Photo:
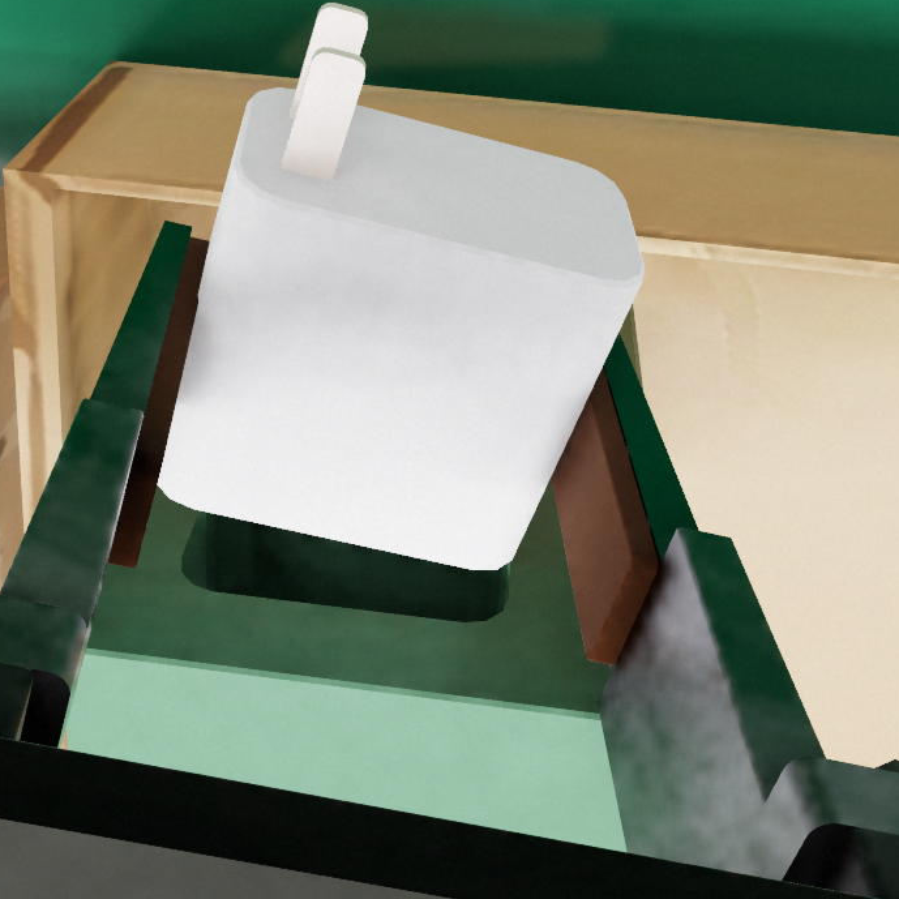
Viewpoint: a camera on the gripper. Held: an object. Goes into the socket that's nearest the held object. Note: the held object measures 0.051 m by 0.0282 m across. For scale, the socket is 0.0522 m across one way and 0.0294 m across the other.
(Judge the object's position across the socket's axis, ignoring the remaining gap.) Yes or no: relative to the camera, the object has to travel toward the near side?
No
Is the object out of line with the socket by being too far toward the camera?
Yes
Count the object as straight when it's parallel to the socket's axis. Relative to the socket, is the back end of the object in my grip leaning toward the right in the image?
Yes
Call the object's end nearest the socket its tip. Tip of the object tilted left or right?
Left
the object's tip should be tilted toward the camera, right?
yes
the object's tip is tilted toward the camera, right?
no
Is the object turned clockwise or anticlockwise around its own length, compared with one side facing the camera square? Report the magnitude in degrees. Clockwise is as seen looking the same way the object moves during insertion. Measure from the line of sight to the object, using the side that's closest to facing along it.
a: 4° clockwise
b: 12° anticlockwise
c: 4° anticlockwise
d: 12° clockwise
b
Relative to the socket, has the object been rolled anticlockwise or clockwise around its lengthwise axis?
anticlockwise
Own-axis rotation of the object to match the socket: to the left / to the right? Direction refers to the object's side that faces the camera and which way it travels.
left
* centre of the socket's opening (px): [350, 543]
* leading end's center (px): [337, 468]
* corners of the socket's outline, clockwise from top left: [215, 470], [512, 504], [507, 627], [170, 586]
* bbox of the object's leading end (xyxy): [153, 375, 513, 573]
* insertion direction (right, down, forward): [-0.05, 0.93, 0.37]
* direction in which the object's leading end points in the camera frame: [-0.28, 0.84, 0.46]
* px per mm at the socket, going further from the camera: 4.1
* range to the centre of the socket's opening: 22.5 cm
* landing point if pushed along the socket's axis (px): [330, 633]
